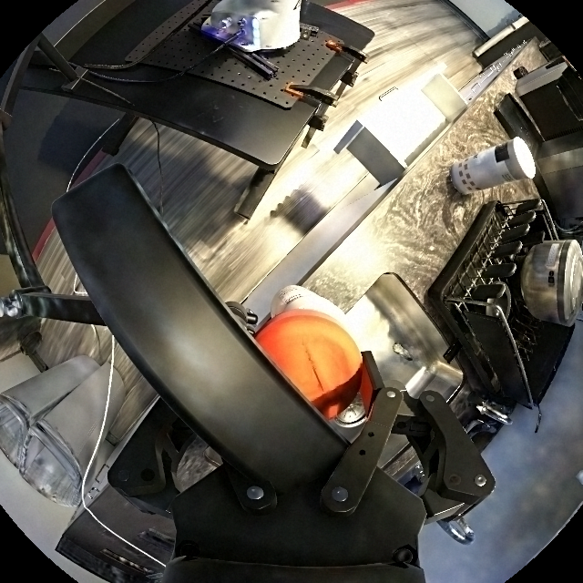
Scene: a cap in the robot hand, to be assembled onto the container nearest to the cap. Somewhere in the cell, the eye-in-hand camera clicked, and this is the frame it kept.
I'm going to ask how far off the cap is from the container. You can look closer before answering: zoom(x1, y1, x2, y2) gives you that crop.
zoom(170, 260, 410, 500)
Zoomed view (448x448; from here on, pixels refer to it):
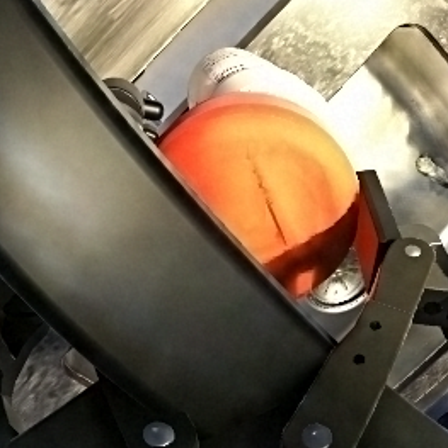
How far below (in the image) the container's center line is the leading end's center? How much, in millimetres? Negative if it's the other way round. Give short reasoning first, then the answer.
Leading end at (249, 184), container at (275, 143)
Gap along the axis ≈ 56.3 mm
Pushed straight on, it lands at (227, 142)
Its miss has a component of 2.8 px up in the image
Scale that way ≈ 1.93 px/mm
Offset = 2.8 / 1.93 = 1.5 mm
So: -1.5
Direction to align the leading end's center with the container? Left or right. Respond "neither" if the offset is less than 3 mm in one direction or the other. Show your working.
Leading end at (249, 184), container at (275, 143)
Gap along the axis ≈ 56.3 mm
Pushed straight on, it lands at (227, 142)
Its miss has a component of 49.1 px left
Scale that way ≈ 2.0 px/mm
Offset = 49.1 / 2.0 = 24.6 mm
So: Right
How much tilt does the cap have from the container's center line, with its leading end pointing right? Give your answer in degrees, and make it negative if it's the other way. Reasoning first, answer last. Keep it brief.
Leading end at (249, 184)
30 mm back along its center line: (247, 218)
If it were straight, that would be at (268, 218)
The difference has a component of 20.3 px left
At about 3.15 px/mm, that's 20.3 / 3.15 = 6.4 mm
Its rear end leans asin(6.4 / 30) = 12° that way, so its leading end points right
So: 12
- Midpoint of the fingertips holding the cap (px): (248, 180)
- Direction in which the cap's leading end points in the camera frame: [0.07, -0.10, 0.99]
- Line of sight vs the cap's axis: 21°
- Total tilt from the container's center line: 12°
